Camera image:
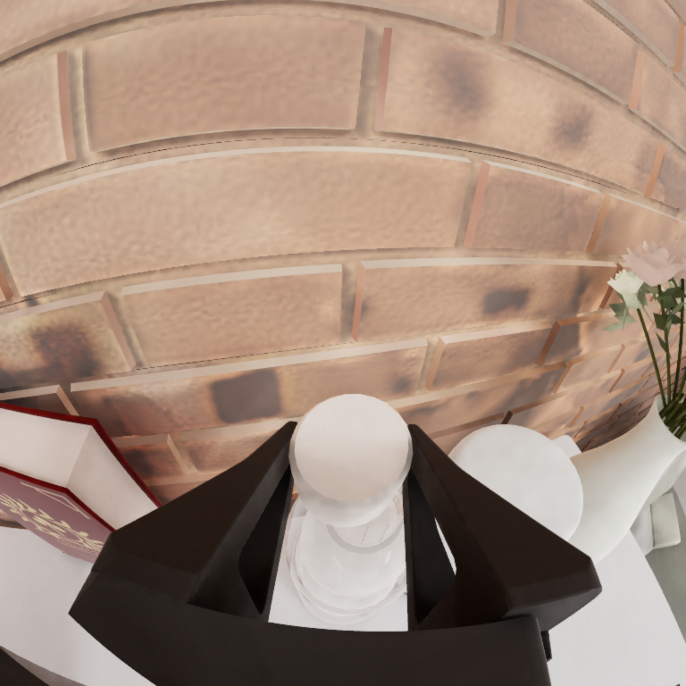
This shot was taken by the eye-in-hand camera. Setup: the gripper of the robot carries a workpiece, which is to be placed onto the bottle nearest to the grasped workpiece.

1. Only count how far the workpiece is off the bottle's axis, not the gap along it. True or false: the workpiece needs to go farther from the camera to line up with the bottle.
True

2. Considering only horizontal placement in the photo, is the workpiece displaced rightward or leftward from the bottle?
It's displaced leftward.

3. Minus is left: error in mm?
-10 mm

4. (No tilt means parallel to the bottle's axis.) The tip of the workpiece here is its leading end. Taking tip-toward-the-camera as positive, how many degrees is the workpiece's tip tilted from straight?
-10 degrees

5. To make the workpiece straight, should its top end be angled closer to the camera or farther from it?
It should be angled farther from the camera.
